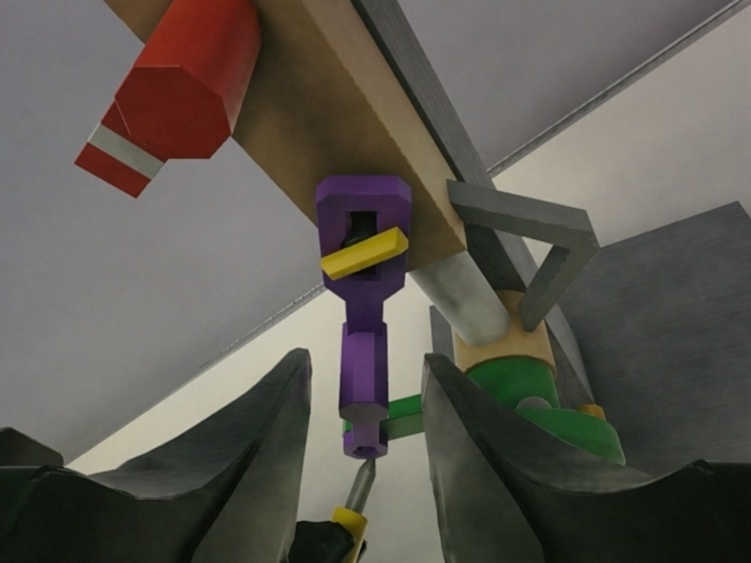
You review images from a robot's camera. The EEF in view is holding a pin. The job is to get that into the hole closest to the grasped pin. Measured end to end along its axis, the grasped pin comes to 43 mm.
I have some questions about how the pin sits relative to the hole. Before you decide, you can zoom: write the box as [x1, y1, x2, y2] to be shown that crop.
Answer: [310, 420, 420, 530]
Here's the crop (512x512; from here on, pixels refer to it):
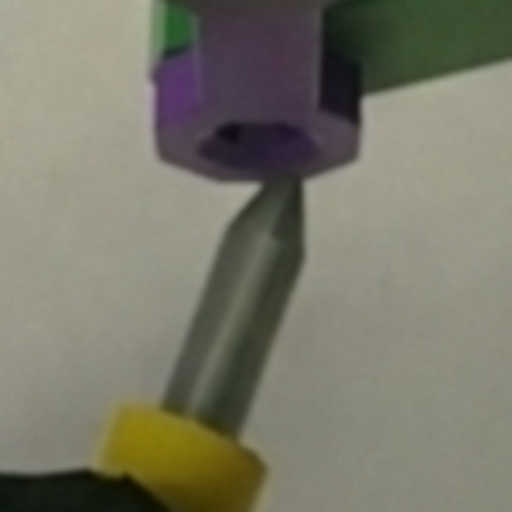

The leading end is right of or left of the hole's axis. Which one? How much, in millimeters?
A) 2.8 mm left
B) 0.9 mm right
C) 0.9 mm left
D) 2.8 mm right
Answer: D

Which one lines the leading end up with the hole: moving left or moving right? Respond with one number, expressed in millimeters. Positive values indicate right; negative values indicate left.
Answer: -2.8

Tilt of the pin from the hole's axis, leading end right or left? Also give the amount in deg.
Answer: right, 21°

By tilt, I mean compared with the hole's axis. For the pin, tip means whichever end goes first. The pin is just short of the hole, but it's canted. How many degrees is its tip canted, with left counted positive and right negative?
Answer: -21°

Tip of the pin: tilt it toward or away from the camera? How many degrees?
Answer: Away, 7°

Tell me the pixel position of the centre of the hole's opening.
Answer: (257, 144)

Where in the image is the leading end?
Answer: (290, 175)

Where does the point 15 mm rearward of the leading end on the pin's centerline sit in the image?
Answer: (227, 349)

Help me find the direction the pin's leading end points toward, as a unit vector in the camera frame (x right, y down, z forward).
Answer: [0.35, -0.78, 0.52]

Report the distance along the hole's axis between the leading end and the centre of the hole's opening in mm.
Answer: 2.3 mm

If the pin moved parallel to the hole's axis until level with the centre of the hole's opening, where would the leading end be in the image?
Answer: (289, 150)

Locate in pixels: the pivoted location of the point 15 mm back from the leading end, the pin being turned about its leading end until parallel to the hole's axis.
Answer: (291, 356)

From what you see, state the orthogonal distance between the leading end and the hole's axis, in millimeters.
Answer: 3.0 mm
